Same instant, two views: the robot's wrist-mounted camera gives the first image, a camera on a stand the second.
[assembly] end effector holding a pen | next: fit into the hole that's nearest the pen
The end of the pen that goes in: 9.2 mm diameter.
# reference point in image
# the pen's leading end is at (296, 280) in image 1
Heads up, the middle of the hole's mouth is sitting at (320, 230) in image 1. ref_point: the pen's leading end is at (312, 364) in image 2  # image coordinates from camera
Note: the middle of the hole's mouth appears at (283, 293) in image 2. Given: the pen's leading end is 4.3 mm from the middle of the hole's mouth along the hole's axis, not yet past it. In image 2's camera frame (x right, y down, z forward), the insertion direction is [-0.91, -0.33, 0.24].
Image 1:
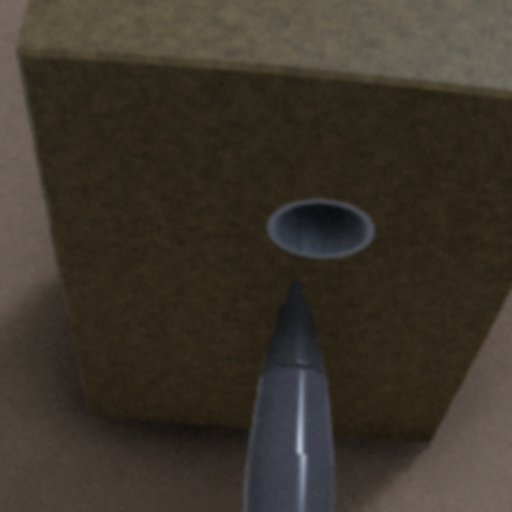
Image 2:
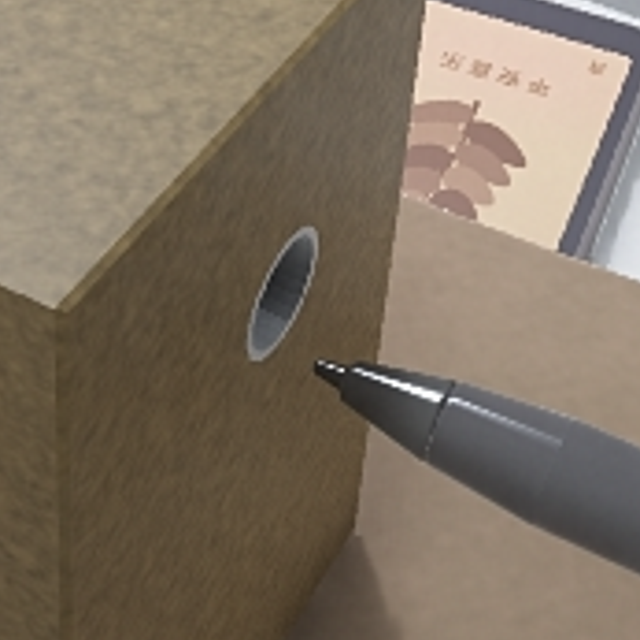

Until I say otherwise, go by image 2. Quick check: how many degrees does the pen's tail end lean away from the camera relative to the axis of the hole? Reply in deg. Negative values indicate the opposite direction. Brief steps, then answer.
If it were straight, the pen would be seen about 74° from end-on
It's seen about 77° from end-on
Its tail end leans 77 - 74 = 3° away from the camera, so its leading end points towards the camera
Answer: 3

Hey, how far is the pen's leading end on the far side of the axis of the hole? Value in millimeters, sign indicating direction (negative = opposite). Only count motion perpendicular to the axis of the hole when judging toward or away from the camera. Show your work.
Image 2: leading end at (312, 364), hole at (283, 293)
Image 1: leading end at (296, 280), hole at (320, 230)
Let g be the gap along the axis, d the offset away from image 2's camera, and s the offset downward in image 2
s ≈ 4.3 mm
In image 2 it looks 4.6 mm out along the axis: 0.95 g + 0.3 d = 4.6
In image 1 it looks -2.5 mm across the axis (right is positive): 0.58 d - 0.81 s = -2.5
Solving: g = 4.3 mm, d = 1.7 mm
Answer: 1.7

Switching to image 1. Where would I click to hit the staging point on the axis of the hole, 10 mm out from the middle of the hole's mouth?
(317, 308)

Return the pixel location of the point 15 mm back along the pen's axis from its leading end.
(292, 404)

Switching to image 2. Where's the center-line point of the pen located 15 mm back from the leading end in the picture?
(475, 437)

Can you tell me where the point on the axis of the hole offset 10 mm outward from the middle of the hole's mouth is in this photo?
(390, 339)

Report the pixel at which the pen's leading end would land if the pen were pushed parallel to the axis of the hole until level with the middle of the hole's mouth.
(267, 344)

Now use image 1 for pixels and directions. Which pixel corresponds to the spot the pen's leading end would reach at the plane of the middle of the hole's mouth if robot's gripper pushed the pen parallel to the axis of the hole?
(298, 248)

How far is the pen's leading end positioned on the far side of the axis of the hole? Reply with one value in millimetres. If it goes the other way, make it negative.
4.0

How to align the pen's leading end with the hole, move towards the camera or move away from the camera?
Towards
